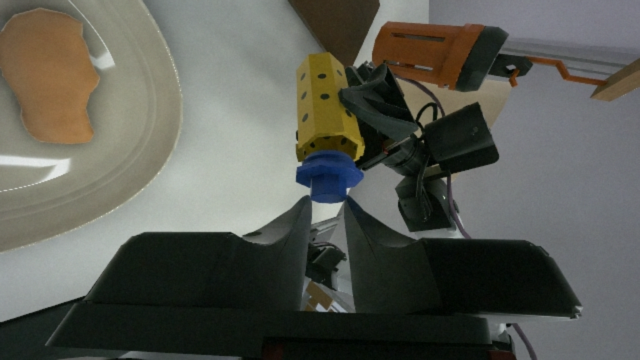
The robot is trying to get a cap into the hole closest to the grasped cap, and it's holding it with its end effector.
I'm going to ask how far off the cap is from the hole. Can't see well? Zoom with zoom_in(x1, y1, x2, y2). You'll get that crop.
zoom_in(270, 100, 390, 220)
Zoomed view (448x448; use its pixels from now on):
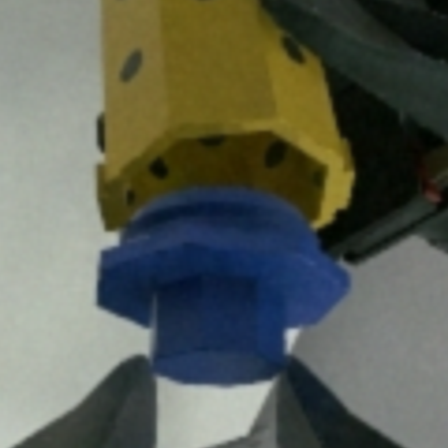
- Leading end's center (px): (218, 229)
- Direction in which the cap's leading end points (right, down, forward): [0.03, -0.93, 0.36]
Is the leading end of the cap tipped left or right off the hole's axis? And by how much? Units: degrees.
7° right
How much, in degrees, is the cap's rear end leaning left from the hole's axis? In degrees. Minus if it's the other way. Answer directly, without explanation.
+7
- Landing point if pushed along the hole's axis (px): (215, 204)
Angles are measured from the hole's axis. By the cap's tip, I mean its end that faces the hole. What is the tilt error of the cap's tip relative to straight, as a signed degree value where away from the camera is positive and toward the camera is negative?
-9°
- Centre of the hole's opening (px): (225, 203)
